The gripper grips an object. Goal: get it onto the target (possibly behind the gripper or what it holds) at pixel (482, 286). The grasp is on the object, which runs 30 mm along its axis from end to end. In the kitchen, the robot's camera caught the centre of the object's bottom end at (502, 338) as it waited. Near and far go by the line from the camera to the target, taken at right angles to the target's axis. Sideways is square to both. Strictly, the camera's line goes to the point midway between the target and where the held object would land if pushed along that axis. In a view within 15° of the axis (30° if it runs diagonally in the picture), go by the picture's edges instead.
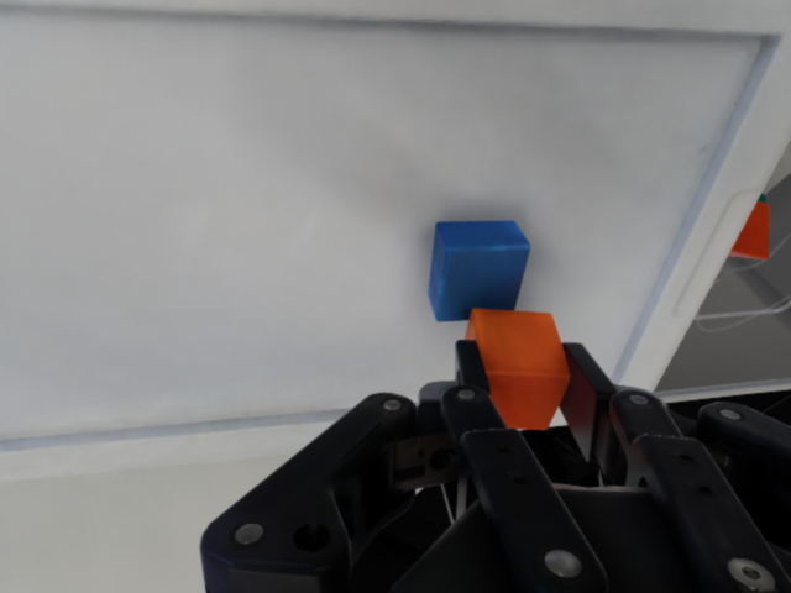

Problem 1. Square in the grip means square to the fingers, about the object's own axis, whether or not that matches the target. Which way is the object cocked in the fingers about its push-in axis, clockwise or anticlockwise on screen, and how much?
clockwise, 5°
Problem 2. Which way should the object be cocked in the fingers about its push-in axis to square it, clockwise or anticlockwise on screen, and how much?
anticlockwise, 5°
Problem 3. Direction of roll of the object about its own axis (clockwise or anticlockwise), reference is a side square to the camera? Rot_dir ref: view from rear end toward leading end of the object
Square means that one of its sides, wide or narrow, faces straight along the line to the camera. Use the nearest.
Clockwise
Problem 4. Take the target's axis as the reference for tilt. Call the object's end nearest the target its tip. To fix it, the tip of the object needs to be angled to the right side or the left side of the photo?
It needs to be angled to the left side.
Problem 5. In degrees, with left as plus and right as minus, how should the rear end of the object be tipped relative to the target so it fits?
-10°
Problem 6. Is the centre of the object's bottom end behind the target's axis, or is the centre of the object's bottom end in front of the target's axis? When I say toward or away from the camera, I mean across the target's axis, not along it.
Behind
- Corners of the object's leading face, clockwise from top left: (471, 306), (552, 311), (530, 366), (457, 362)
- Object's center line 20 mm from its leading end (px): (511, 380)
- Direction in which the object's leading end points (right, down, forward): [0.01, -0.66, 0.76]
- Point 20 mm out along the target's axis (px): (501, 323)
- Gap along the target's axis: 4.3 mm
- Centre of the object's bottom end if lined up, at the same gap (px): (486, 293)
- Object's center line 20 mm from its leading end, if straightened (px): (521, 378)
